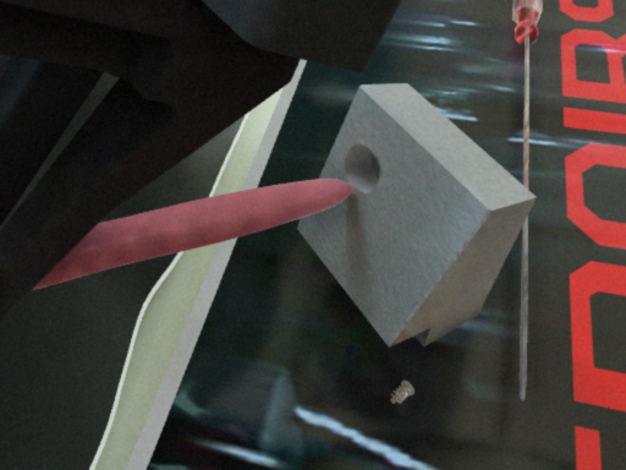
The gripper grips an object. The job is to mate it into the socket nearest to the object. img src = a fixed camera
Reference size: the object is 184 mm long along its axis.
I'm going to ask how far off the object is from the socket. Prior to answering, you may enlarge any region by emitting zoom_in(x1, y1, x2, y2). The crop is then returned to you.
zoom_in(270, 140, 400, 270)
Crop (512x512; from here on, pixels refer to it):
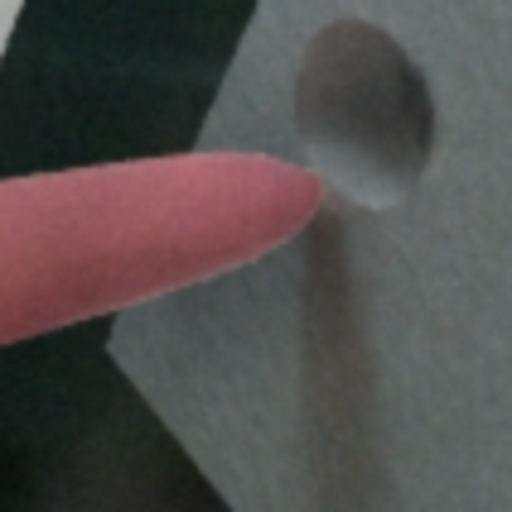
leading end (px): (312, 187)
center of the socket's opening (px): (361, 113)
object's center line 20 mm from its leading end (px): (99, 239)
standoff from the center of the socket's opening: 1.4 mm
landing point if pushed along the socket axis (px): (325, 185)
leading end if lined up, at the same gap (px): (348, 115)

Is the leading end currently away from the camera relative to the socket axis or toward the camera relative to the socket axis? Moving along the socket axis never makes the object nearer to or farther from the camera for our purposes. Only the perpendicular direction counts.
away

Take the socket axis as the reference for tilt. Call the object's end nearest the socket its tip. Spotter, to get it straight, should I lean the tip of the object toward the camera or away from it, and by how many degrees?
Away from the camera, 2°

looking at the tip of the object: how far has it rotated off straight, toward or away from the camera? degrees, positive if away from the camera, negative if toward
-2°

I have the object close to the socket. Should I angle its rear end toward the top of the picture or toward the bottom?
Top

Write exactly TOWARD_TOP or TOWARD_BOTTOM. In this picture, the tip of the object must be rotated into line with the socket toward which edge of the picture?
TOWARD_BOTTOM
